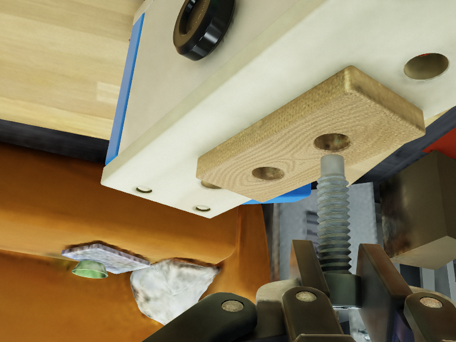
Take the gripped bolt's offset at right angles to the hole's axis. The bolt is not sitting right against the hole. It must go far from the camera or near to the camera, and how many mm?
Far from the camera, by 2 mm.
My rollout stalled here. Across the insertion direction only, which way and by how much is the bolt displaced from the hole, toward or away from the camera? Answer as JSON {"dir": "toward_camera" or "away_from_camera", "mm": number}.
{"dir": "toward_camera", "mm": 2}
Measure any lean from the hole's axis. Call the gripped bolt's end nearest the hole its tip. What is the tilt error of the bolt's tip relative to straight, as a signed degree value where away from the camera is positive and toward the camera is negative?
-8°
